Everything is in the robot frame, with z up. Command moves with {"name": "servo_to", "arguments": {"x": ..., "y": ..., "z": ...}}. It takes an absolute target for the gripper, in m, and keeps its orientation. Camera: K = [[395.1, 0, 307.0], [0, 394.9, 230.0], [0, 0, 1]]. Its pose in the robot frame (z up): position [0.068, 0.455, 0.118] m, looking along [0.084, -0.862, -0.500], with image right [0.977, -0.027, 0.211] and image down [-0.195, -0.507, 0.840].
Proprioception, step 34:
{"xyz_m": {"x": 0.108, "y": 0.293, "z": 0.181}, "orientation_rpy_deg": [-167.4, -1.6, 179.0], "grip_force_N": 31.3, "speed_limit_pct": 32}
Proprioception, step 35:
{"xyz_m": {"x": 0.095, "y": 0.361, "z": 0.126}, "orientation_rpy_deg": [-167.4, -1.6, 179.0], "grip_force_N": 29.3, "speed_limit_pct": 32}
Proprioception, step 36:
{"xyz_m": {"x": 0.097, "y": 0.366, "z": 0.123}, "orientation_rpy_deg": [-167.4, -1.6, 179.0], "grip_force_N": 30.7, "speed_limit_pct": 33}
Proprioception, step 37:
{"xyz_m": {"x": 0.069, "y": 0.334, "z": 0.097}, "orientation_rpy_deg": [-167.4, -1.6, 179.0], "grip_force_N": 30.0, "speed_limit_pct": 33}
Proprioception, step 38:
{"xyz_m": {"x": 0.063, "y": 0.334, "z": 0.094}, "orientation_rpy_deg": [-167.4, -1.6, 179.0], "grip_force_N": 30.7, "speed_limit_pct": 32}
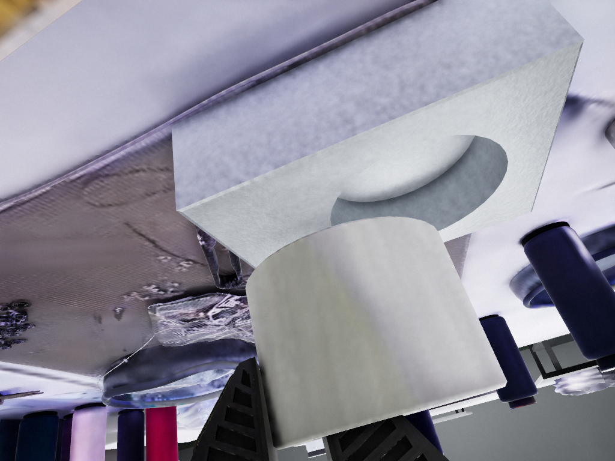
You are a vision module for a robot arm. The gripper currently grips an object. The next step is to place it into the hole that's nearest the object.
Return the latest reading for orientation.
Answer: [-167.4, -1.6, 179.0]
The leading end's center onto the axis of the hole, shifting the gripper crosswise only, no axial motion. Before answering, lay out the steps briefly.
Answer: Now at {"x": 0.063, "y": 0.334, "z": 0.094}
Move by {"x": 0.036, "y": -0.007, "z": 0.000}
x: 0.063 + 0.036 = 0.099
y: 0.334 - 0.007 = 0.327
z: 0.094 + 0.000 = 0.094
Answer: {"name": "servo_to", "arguments": {"x": 0.099, "y": 0.327, "z": 0.094}}
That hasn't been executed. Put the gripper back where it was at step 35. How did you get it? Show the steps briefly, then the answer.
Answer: Now at {"x": 0.063, "y": 0.334, "z": 0.094}
Move by {"x": 0.032, "y": 0.027, "z": 0.032}
x: 0.063 + 0.032 = 0.095
y: 0.334 + 0.027 = 0.361
z: 0.094 + 0.032 = 0.126
Answer: {"name": "servo_to", "arguments": {"x": 0.095, "y": 0.361, "z": 0.126}}
